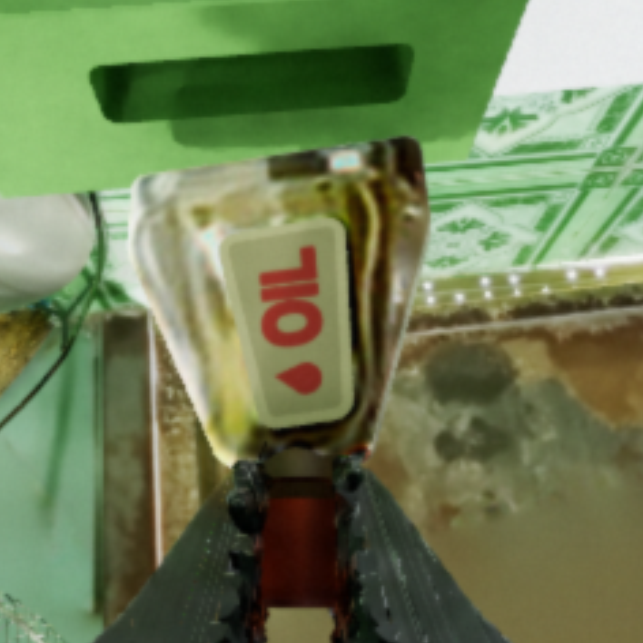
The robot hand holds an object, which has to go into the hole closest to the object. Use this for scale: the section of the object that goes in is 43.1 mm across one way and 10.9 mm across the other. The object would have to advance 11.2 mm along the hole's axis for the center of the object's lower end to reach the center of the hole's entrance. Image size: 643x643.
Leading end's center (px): [277, 168]
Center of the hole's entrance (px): [255, 85]
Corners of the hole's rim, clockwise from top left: [83, 65], [417, 41], [404, 102], [106, 124]
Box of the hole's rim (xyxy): [83, 41, 417, 124]
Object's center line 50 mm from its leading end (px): [307, 518]
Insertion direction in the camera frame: [-0.11, -0.91, 0.40]
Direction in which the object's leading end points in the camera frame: [-0.09, -0.91, 0.41]
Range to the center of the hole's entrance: 11.9 cm
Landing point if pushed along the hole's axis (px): [270, 106]
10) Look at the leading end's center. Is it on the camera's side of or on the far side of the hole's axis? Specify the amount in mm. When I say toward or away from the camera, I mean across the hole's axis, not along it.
Far side, 5.6 mm
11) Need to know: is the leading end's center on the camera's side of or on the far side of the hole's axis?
Far side
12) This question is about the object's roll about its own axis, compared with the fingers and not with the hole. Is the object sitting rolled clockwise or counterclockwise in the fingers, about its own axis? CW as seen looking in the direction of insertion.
Counterclockwise
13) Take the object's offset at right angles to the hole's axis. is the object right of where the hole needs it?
yes
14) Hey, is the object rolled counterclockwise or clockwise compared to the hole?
Counterclockwise
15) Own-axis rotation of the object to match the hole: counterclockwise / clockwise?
Clockwise
